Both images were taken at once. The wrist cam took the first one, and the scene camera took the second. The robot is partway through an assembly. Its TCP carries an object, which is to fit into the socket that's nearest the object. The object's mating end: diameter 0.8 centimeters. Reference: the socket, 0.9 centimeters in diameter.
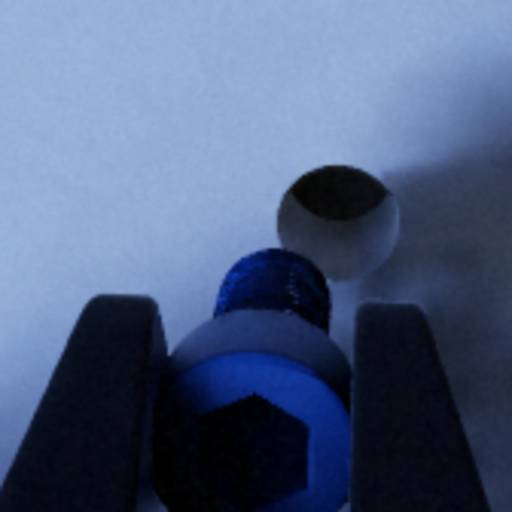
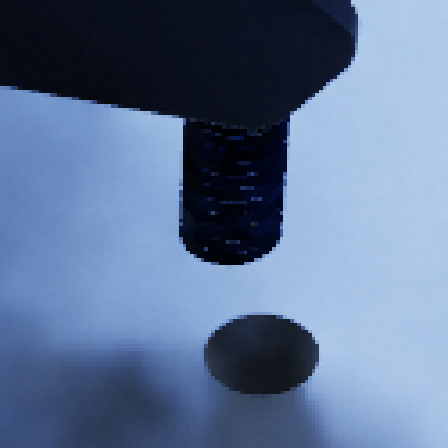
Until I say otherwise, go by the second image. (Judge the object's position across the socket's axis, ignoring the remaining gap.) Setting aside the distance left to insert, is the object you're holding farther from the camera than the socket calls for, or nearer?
Farther
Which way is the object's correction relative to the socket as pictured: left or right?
Right
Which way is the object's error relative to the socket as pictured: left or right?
Left
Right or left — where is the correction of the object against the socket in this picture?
Right
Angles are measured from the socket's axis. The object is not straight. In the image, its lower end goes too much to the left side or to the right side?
left
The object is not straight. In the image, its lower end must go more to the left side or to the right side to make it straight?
right
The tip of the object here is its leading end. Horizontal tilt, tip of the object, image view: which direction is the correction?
Right
